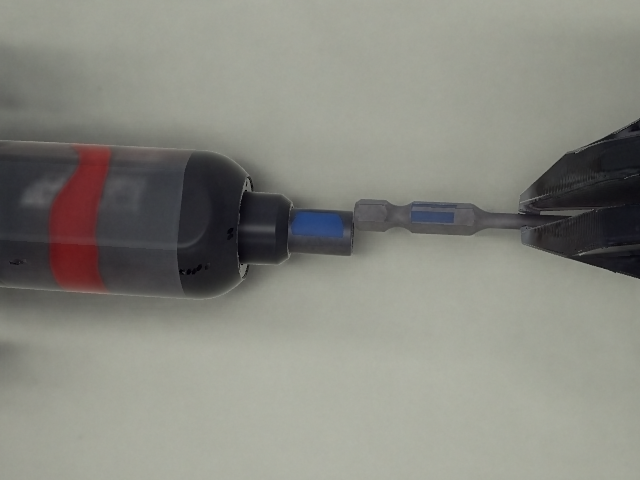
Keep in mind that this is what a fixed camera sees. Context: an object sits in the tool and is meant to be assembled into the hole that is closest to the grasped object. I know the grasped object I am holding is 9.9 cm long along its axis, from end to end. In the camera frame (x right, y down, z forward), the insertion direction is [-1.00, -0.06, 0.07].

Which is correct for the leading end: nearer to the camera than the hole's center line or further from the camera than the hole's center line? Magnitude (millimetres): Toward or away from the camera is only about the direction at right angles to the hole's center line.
Hard to tell from this view: somewhere between 29 mm nearer and 0 mm. I'd look again from closer, or from another side.
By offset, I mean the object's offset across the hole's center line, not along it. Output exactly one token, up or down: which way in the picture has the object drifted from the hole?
up
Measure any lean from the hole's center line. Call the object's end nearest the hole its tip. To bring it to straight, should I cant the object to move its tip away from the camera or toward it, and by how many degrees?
Tip toward the camera, 4°
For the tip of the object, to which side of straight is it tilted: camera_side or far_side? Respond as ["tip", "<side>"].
["tip", "far_side"]
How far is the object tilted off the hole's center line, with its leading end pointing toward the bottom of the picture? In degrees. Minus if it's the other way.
1
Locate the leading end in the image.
[354, 214]
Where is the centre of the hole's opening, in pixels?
[353, 233]
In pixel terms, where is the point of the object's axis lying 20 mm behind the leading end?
[446, 218]
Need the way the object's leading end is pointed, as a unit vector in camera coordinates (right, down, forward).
[-0.99, -0.05, 0.13]
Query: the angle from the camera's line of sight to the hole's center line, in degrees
88°
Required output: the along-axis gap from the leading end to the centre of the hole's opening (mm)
0 mm
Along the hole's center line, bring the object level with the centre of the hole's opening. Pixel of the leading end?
[353, 214]
